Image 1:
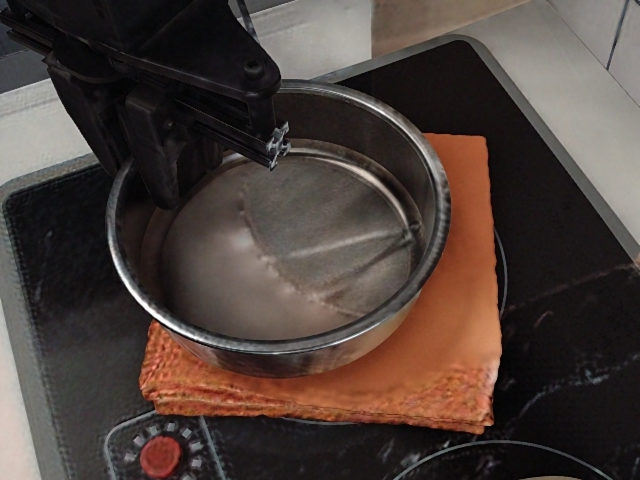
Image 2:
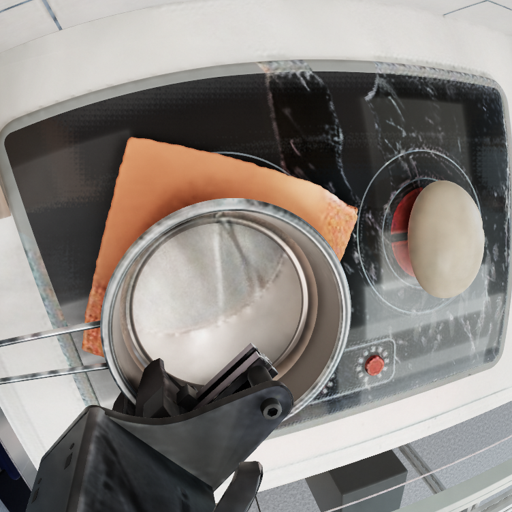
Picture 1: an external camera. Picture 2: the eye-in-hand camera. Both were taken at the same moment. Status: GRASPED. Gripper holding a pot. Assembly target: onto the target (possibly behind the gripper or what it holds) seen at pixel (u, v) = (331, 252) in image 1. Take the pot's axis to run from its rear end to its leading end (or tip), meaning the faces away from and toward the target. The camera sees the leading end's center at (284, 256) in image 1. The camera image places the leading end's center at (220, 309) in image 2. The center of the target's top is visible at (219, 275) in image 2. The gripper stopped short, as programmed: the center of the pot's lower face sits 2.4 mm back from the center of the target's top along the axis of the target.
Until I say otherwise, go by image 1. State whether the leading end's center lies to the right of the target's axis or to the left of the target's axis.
Left
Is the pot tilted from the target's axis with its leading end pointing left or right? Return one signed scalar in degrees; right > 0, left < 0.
-1
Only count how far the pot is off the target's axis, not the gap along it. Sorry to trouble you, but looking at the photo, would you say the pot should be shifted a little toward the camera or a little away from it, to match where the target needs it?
away
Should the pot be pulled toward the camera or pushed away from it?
pushed
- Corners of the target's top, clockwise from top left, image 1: (198, 120), (498, 133), (502, 423), (130, 395)
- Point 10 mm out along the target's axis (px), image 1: (329, 234)
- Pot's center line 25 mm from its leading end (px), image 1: (278, 208)
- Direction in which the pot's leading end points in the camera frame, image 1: [0.04, 0.58, 0.81]
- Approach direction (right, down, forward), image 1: [0.05, 0.57, 0.82]
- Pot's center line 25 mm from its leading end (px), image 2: (231, 328)
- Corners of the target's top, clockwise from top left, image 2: (128, 126), (360, 204), (284, 398), (77, 359)
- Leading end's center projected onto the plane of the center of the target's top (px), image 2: (219, 307)
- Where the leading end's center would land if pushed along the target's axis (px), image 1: (285, 261)
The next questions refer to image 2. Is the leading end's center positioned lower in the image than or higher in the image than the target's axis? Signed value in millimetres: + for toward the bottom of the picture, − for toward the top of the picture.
14.8
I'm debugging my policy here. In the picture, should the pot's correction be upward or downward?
Upward
